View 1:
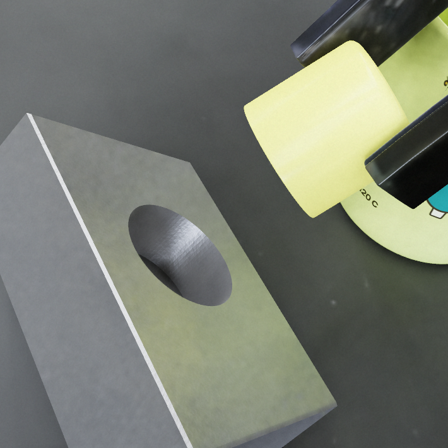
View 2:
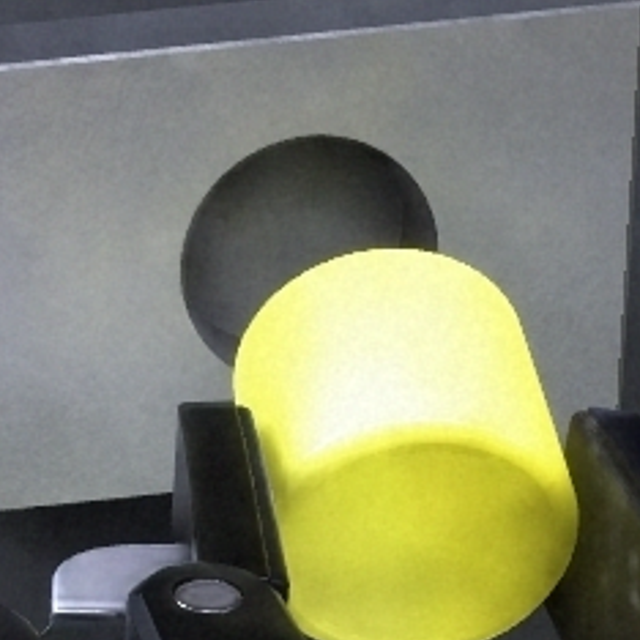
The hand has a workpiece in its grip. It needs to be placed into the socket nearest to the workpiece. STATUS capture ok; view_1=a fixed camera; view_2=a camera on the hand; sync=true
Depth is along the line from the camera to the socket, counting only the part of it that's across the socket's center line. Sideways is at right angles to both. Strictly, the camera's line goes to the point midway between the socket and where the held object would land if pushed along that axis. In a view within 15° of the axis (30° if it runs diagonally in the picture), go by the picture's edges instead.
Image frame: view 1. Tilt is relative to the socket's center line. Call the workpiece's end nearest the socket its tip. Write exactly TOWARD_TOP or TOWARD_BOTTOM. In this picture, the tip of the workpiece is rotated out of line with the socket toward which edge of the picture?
TOWARD_TOP
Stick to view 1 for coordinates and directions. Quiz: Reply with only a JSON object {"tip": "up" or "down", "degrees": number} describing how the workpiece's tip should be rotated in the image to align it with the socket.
{"tip": "down", "degrees": 12}
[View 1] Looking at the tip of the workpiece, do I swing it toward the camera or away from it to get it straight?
Away
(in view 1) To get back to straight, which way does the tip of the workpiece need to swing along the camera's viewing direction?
Away from the camera
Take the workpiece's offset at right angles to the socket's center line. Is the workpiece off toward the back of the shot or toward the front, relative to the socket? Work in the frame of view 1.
Toward the back
